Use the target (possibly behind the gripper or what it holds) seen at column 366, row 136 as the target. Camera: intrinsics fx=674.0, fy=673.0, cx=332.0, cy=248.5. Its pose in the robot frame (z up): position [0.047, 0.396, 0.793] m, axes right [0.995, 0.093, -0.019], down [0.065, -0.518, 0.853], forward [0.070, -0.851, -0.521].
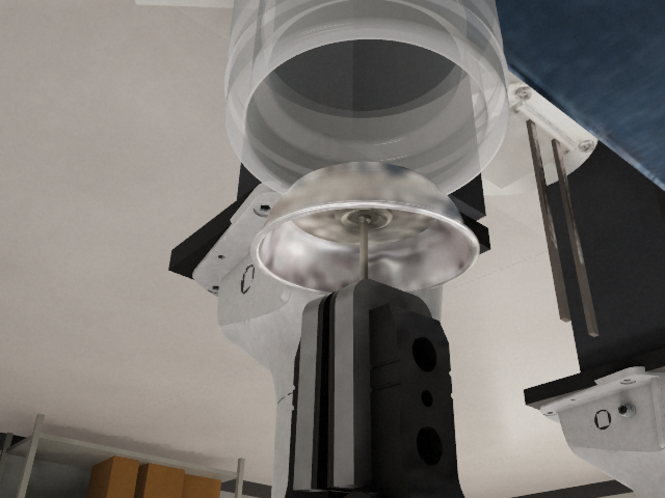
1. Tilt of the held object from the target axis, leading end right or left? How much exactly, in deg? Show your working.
Leading end at (363, 196)
10 mm back along its center line: (363, 237)
If it were straight, that would be at (363, 234)
The difference has a component of 0.1 px left
At about 4.76 px/mm, that's 0.1 / 4.76 = 0.0 mm
Its tail end leans asin(0.0 / 10) = 0° that way
Final answer: 0°
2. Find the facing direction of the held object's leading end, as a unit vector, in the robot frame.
[-0.01, 0.12, -0.99]
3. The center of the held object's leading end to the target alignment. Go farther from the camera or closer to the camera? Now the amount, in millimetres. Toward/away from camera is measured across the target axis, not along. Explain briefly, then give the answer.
Leading end at (363, 196), target at (366, 136)
Gap along the axis ≈ 12.5 mm
Pushed straight in, it lands at (363, 151)
Its miss has a component of 15.2 px farther from the camera
Scale that way ≈ 2.92 px/mm
Offset = 15.2 / 2.92 = 5.2 mm
Final answer: 5.2 mm closer
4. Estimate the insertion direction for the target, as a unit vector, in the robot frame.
[0.00, 0.00, -1.00]
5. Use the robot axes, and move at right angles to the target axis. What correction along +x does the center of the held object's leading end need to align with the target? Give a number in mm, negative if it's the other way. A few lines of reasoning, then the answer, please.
Move right ≈ 0.6 mm, along [0.99, 0.14, 0.00]
Move farther from the camera ≈ -5.2 mm, along [0.14, -0.99, 0.00]
x: 0.6 × 0.99 + -5.2 × 0.14 = -0.1 mm
Final answer: -0.1
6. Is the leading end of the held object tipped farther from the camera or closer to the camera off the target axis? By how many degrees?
7° closer
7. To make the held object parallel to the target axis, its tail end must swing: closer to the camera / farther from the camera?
Closer
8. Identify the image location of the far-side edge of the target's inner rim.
(366, 206)
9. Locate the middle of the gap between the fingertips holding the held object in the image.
(368, 334)
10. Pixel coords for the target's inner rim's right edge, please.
(489, 134)
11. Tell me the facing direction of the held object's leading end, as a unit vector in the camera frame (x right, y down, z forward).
[0.02, -0.91, 0.42]
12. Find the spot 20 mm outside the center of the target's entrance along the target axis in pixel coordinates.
(366, 210)
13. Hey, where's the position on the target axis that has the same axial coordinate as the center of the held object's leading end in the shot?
(366, 181)
